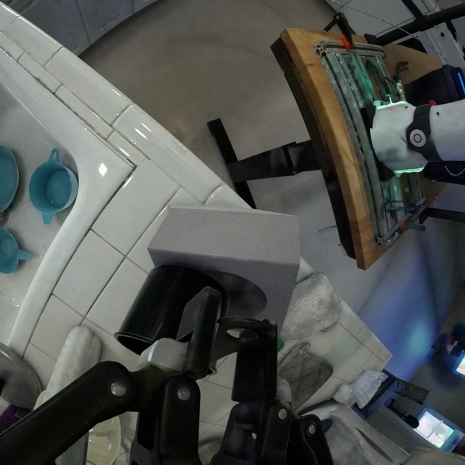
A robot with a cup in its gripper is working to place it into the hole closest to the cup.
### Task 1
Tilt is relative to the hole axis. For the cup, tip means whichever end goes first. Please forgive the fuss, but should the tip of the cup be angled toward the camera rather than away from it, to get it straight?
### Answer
No

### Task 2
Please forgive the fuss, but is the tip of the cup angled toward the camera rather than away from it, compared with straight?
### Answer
Yes

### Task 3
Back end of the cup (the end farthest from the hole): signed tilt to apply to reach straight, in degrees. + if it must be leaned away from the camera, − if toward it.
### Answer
-2°

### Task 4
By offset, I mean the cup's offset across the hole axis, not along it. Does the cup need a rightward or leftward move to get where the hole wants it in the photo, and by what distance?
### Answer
Rightward, 29.6 mm

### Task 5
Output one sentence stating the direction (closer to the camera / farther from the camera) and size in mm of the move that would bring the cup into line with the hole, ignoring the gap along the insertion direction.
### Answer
Move it 3.3 mm farther from the camera.

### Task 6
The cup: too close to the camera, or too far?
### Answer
Too close

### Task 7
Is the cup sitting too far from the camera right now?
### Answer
No
